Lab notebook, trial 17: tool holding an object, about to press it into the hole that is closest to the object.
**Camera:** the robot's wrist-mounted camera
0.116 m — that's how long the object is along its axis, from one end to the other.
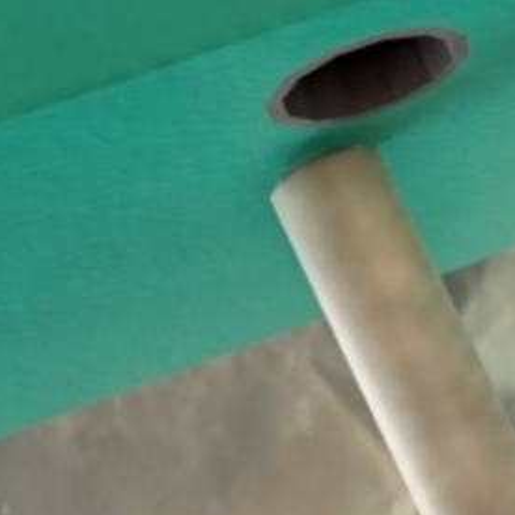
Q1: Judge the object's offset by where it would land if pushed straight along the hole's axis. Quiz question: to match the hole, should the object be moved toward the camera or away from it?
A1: Toward it

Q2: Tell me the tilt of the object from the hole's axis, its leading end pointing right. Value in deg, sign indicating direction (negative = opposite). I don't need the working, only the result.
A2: -4

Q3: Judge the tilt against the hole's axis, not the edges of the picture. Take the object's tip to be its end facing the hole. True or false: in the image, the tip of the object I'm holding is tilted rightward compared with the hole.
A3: False
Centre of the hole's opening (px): (369, 79)
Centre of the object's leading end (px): (320, 165)
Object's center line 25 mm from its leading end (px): (448, 430)
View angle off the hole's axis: 70°

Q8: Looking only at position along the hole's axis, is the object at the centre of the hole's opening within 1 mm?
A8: Yes
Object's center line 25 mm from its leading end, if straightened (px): (426, 439)
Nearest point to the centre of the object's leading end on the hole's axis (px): (374, 91)
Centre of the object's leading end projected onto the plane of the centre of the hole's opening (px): (316, 154)
